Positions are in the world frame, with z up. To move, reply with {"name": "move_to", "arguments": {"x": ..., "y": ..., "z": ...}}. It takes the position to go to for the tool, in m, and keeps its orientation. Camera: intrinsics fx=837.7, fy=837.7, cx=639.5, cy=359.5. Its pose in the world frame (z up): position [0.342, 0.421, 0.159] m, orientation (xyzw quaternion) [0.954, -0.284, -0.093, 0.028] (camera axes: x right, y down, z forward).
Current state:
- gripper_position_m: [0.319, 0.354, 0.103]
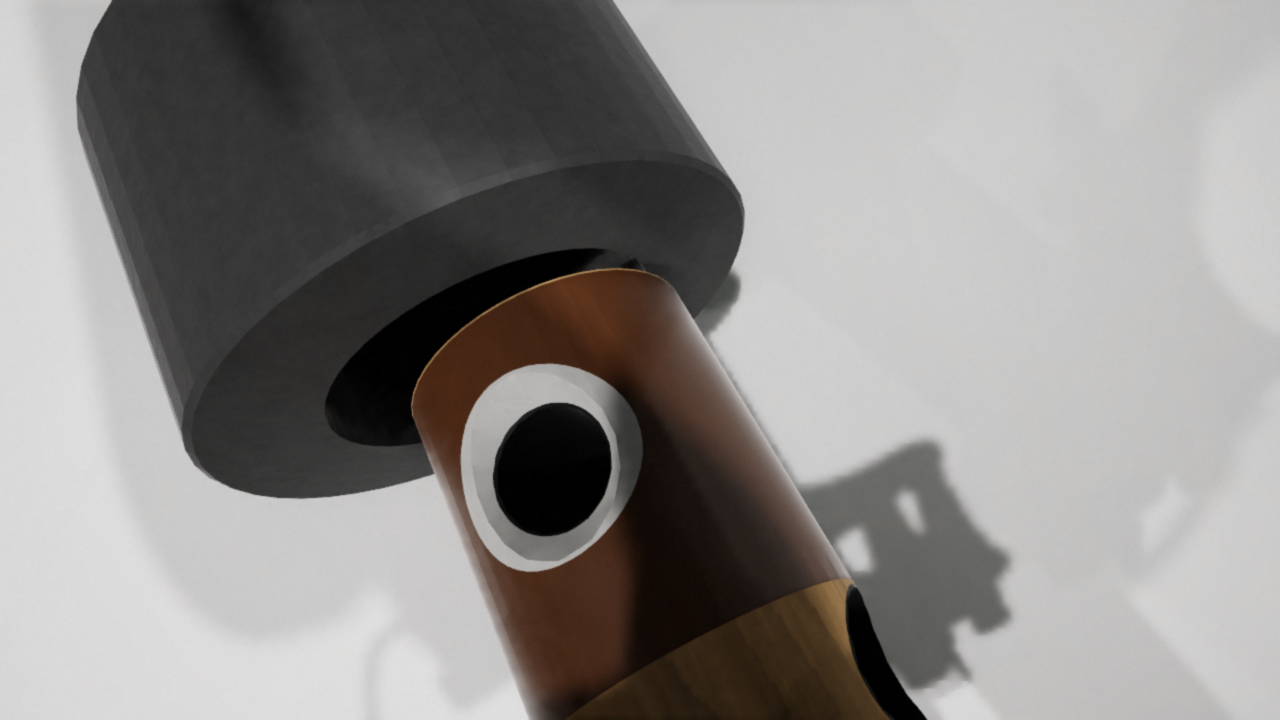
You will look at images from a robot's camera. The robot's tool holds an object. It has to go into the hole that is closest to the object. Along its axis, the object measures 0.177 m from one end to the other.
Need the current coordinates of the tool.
[0.319, 0.354, 0.103]

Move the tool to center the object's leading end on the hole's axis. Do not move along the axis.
{"name": "move_to", "arguments": {"x": 0.315, "y": 0.355, "z": 0.106}}

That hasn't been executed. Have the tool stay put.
{"name": "move_to", "arguments": {"x": 0.319, "y": 0.354, "z": 0.103}}
